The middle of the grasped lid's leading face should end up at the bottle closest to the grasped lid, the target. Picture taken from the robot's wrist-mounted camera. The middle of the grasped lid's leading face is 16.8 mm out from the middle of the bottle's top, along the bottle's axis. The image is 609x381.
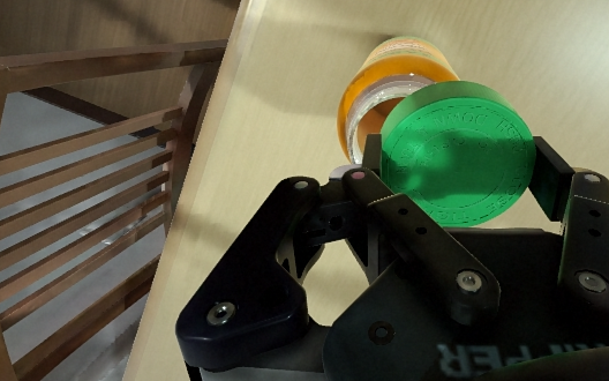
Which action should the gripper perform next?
Swing the grasped lid's back end 9° nearer to the camera, pivoting on its leading end. Move the grasped lid 22.5 mm to the left and 3.1 mm further from the camera. Then push it straight on.

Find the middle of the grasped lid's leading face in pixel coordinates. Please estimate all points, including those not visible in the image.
x=450, y=149

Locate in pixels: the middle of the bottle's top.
x=405, y=149

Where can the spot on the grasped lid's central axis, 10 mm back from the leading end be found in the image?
x=453, y=160

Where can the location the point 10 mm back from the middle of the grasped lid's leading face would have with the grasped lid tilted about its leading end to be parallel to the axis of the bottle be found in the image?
x=452, y=157

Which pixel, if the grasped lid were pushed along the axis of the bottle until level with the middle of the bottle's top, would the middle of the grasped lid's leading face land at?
x=446, y=136

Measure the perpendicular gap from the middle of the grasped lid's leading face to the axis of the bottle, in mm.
22.7
